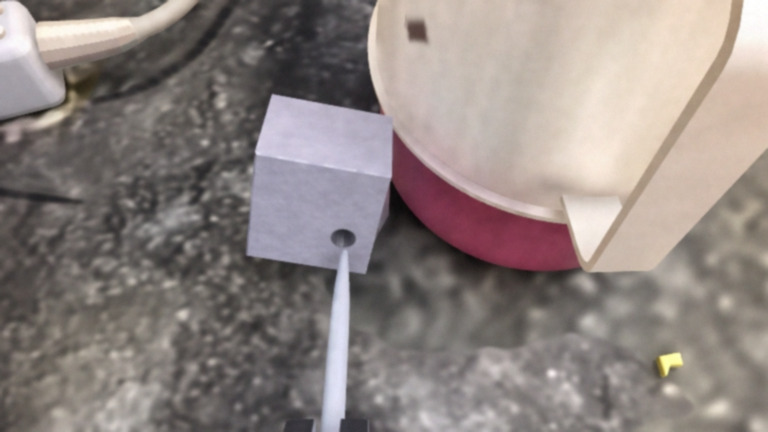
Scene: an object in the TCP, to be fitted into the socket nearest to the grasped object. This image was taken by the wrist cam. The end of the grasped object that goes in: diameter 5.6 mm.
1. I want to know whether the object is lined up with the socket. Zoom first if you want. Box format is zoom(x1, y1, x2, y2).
zoom(280, 200, 410, 330)
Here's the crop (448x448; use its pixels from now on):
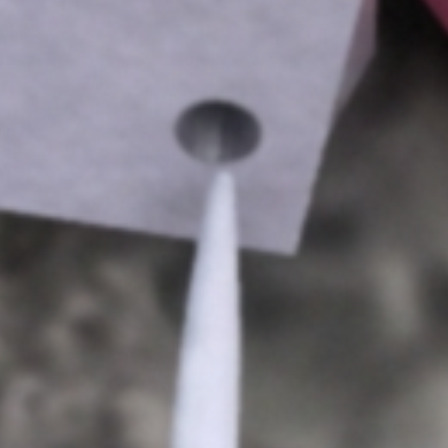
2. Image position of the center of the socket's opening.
(218, 132)
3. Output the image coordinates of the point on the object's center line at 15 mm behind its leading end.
(213, 298)
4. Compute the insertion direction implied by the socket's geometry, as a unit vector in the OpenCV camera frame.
[0.02, -0.65, 0.76]
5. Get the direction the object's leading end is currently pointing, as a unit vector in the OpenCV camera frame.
[0.00, -0.68, 0.73]
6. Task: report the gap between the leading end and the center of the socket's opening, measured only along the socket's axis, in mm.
0.5
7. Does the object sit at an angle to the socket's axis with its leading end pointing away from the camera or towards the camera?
Towards
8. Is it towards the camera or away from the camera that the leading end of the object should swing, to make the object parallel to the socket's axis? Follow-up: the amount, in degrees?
1.8° away
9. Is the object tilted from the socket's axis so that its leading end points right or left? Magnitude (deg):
1.0° left
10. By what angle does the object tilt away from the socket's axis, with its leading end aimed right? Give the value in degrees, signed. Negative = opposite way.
-1.0
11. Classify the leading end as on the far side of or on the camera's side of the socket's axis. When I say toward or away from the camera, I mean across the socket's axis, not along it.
Far side
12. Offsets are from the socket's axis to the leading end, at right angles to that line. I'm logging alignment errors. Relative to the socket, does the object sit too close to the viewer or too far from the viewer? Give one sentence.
It sits too far from the viewer.
